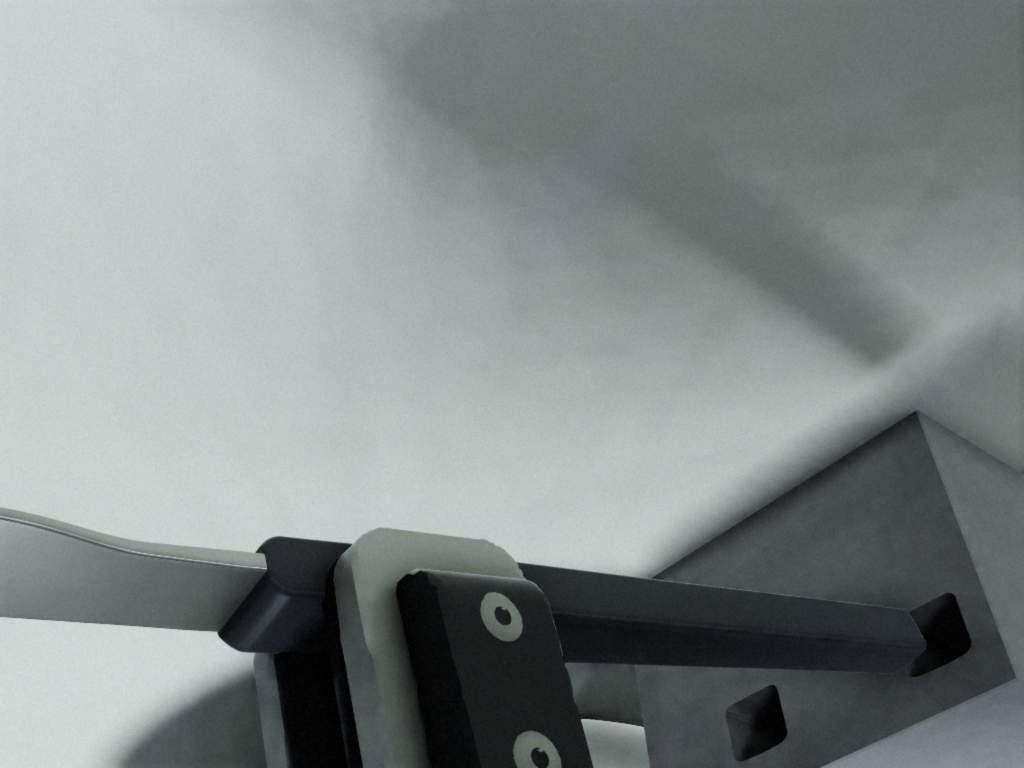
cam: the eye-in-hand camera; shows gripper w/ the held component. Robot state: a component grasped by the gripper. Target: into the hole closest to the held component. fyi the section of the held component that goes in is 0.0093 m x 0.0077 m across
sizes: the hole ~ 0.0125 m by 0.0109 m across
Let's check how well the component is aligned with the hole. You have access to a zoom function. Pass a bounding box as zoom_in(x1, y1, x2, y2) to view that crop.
zoom_in(700, 458, 1010, 768)
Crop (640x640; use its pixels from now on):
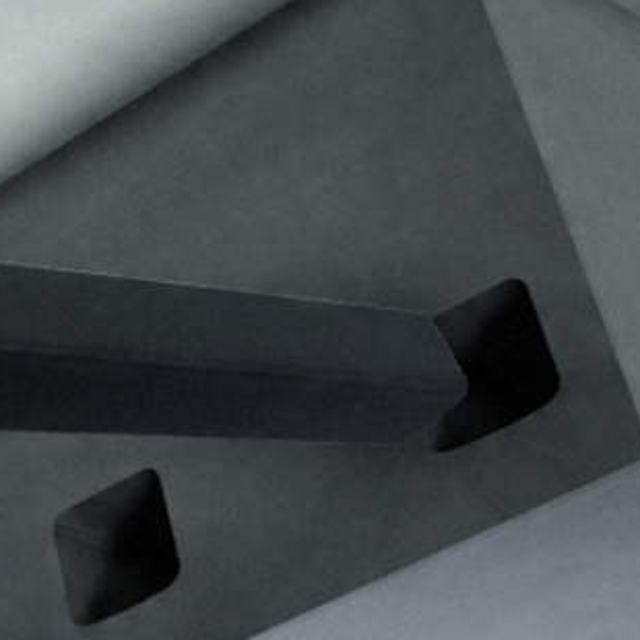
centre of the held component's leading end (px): [412, 380]
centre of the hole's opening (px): [476, 367]
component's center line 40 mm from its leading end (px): [65, 353]
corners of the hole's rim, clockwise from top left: [392, 339], [521, 271], [567, 397], [430, 463]
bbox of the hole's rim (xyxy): [392, 271, 567, 463]
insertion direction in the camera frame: [0.77, 0.37, 0.52]
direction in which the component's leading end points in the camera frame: [0.78, 0.18, 0.60]
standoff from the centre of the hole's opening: 6.3 mm
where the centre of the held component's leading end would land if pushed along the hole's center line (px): [460, 400]
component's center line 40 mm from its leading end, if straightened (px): [62, 228]
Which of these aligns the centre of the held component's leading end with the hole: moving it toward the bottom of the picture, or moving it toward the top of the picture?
up
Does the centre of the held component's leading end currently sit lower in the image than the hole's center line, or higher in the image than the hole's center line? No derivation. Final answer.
lower
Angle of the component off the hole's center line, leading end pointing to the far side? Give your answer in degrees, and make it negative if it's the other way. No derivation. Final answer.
6
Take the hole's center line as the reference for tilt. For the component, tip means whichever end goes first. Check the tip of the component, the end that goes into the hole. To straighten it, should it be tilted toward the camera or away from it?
Toward the camera
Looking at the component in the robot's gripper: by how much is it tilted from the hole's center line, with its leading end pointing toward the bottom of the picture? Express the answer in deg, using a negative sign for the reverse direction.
-11
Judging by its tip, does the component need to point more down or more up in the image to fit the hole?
down
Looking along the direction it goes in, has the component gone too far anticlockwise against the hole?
Yes
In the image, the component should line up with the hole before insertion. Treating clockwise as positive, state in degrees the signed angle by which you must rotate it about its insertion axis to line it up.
+7°
